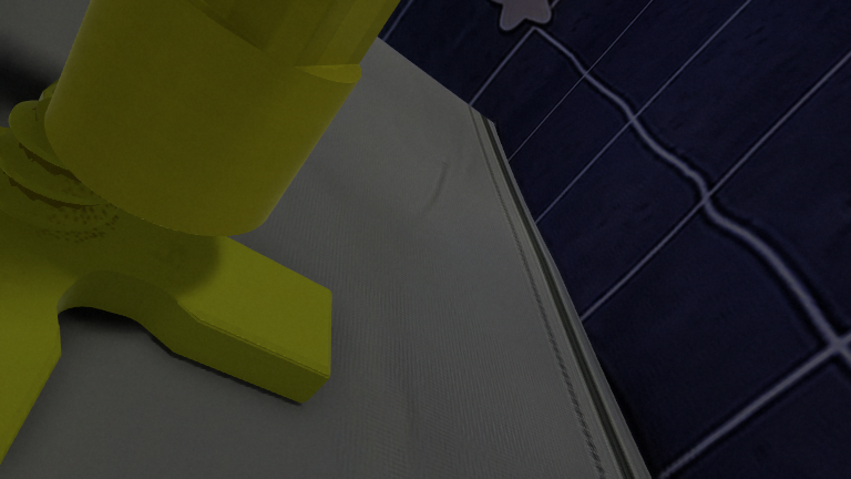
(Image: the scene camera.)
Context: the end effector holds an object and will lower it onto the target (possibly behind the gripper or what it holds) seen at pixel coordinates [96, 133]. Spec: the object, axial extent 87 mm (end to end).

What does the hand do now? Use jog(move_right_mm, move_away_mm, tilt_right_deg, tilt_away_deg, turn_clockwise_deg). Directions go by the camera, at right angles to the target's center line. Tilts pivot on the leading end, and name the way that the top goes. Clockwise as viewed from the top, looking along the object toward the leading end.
jog(-12.6, 0.2, 4, 0, 0)
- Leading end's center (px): [170, 160]
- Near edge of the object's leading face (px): [142, 221]
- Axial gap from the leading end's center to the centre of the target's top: 0.2 cm
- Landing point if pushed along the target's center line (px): [164, 169]
